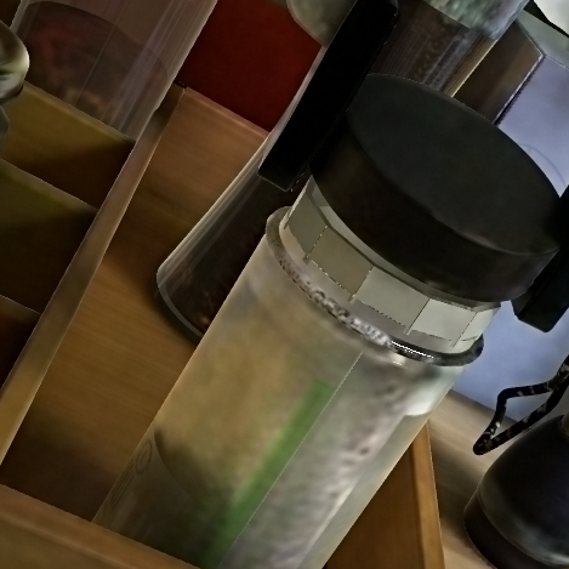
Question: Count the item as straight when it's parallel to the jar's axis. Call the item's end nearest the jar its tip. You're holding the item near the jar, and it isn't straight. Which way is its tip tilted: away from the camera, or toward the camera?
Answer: away
